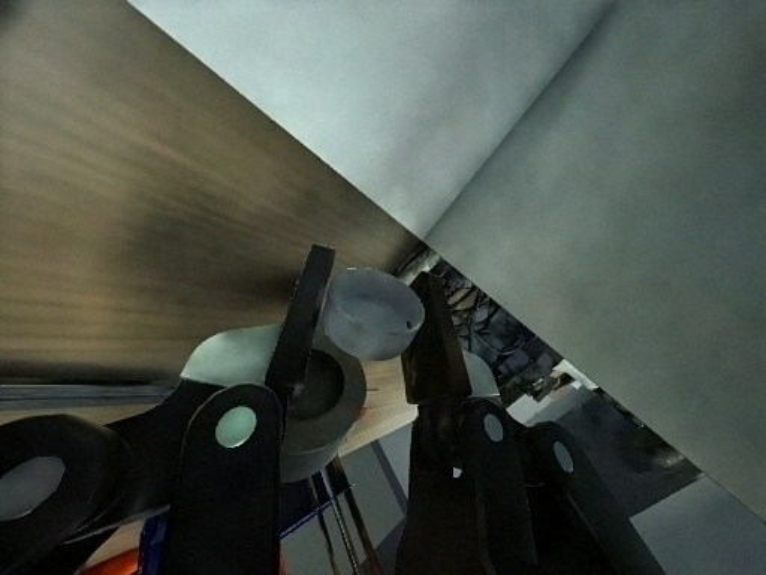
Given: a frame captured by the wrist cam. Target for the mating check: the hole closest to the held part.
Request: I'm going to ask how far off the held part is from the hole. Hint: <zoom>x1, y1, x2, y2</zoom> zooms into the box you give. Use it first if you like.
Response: <zoom>150, 250, 420, 520</zoom>
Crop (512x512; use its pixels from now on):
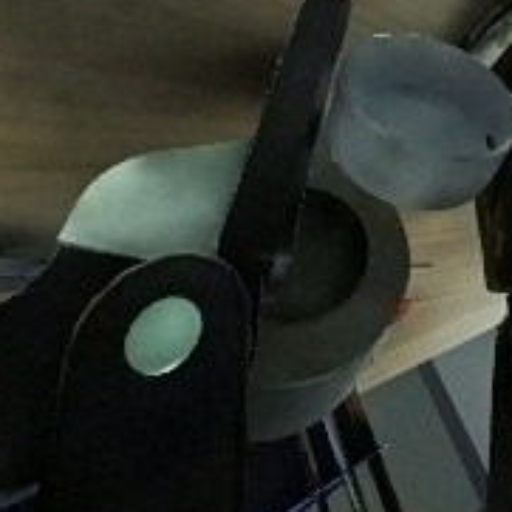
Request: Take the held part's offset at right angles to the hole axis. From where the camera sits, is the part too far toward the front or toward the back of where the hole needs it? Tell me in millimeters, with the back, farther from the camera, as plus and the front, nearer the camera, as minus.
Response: +2 mm
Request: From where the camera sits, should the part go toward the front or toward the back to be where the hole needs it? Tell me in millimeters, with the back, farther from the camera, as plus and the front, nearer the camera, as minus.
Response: -2 mm
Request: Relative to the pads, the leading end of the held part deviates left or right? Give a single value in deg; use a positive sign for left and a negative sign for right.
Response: -2
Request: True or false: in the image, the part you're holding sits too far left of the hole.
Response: False
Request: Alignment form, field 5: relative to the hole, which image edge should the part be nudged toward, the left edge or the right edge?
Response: Left edge
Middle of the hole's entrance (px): (297, 245)
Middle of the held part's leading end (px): (411, 140)
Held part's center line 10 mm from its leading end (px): (431, 94)
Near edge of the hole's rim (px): (265, 320)
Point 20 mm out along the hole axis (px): (315, 181)
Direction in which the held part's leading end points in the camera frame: [-0.33, 0.77, 0.54]
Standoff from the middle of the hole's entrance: 34 mm
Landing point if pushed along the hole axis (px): (362, 255)
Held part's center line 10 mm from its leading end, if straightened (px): (431, 94)
